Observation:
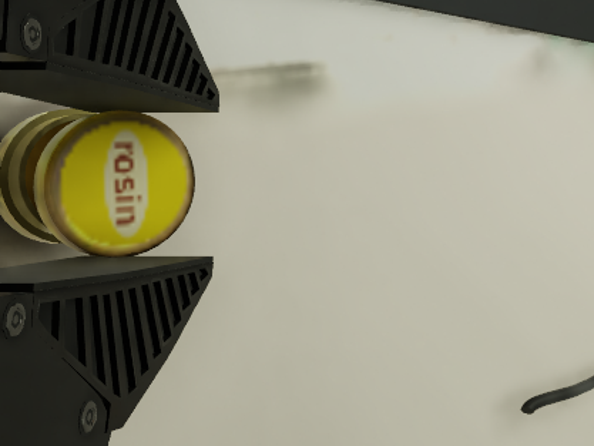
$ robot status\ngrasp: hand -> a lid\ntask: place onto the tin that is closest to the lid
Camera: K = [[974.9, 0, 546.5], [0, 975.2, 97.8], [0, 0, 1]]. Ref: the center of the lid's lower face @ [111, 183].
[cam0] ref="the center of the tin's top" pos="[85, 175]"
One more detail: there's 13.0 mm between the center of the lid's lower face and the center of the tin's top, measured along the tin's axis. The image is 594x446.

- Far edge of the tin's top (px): [145, 171]
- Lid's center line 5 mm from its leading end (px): [120, 183]
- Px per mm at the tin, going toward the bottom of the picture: 4.6
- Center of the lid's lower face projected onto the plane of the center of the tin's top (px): [86, 185]
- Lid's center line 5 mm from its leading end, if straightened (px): [122, 183]
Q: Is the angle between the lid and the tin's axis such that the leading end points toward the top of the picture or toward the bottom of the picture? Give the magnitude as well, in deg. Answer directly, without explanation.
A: 0°
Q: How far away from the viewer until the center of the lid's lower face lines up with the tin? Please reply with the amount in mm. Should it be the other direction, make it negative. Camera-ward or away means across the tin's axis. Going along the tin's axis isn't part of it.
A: 0
